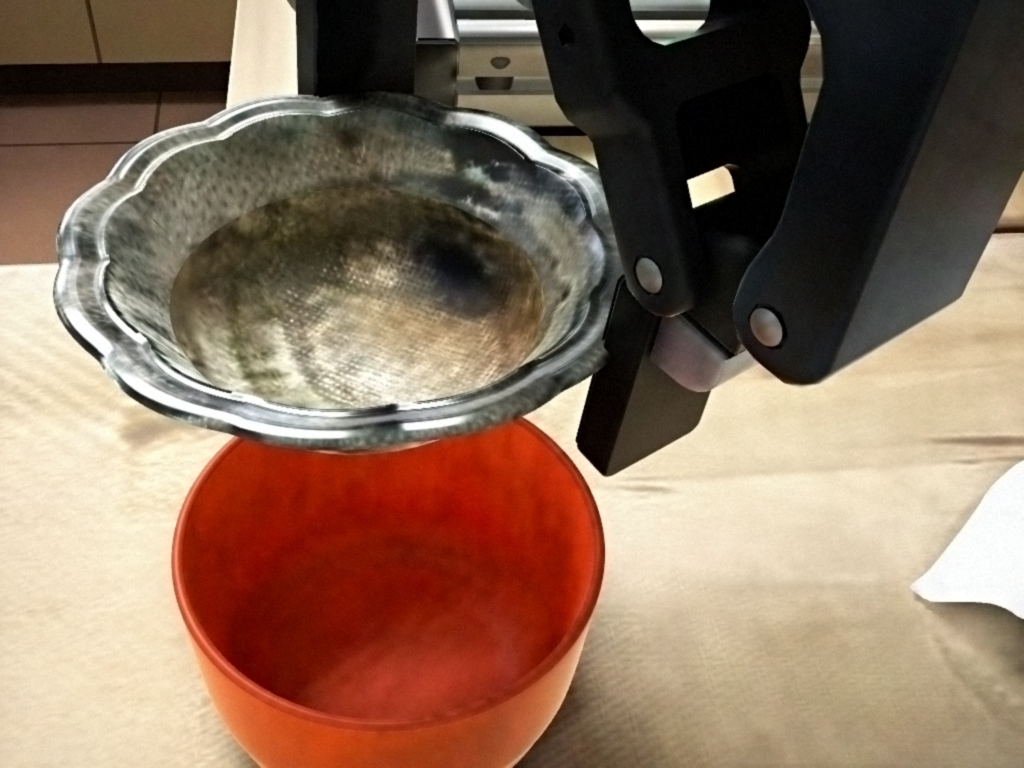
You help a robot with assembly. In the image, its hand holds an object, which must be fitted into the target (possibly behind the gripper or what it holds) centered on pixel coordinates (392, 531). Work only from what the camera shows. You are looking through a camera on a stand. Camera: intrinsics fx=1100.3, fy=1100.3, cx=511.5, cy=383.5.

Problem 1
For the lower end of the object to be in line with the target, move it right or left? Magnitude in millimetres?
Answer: 5.0 mm right

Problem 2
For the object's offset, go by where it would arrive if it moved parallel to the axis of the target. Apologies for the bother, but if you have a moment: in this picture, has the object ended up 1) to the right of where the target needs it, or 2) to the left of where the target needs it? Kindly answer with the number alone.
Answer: 2

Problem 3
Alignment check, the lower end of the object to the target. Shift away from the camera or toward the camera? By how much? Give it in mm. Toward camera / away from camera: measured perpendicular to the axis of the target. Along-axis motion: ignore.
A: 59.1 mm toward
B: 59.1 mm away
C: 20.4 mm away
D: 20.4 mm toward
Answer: D

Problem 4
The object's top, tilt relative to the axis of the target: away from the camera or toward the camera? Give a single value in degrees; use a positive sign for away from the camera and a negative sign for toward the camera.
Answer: 1
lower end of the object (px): [360, 369]
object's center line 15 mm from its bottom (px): [358, 302]
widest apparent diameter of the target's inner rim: 412 px
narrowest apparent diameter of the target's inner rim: 327 px
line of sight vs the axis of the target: 37°
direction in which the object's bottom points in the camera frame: [-0.07, 0.72, 0.69]
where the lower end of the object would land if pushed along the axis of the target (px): [363, 444]
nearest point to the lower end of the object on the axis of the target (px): [392, 456]
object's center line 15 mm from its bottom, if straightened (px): [358, 303]
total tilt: 1°
